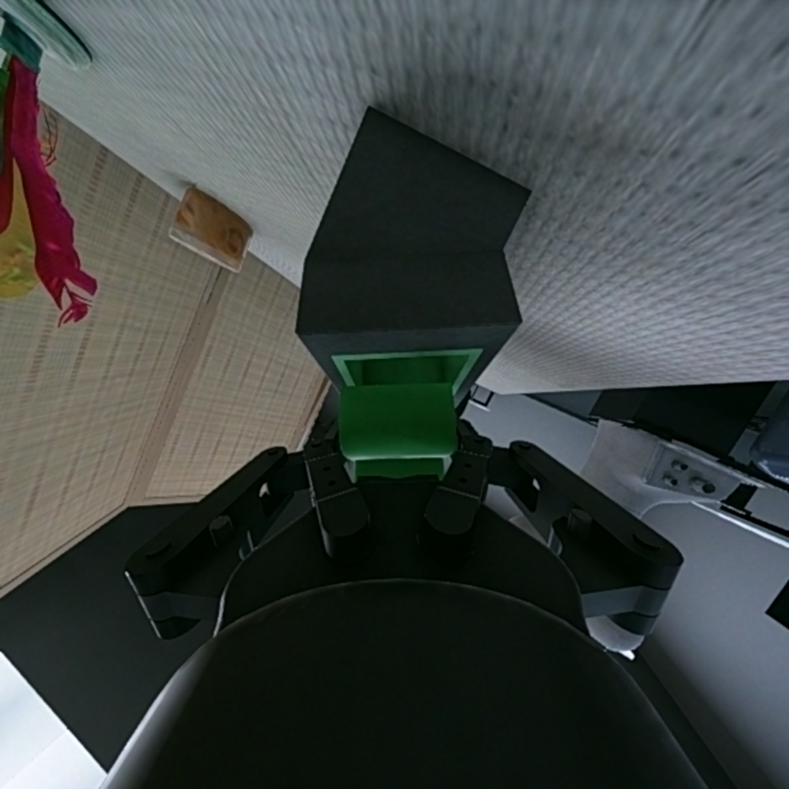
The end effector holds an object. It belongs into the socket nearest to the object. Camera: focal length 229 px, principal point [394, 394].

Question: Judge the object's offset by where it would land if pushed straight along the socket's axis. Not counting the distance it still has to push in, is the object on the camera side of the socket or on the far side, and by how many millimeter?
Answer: On the far side, 15.3 mm.
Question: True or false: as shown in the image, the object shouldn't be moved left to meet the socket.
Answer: True
